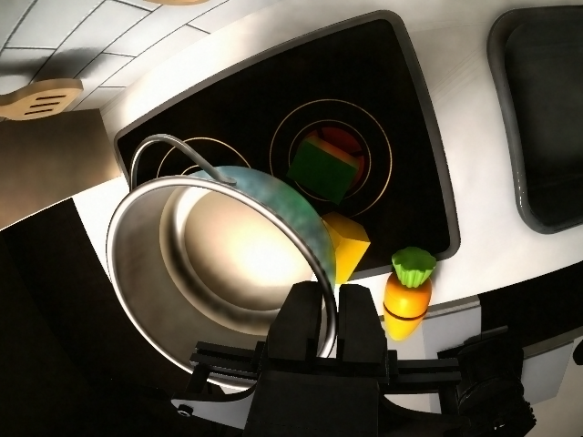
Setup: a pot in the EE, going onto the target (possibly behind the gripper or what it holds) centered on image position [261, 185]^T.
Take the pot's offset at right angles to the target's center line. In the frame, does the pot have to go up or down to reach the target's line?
It has to go up in the frame.
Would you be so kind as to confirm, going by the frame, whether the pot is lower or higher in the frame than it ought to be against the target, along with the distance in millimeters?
Lower, 23.5 mm
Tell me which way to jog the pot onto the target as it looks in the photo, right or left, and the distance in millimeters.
Left, 13.4 millimeters
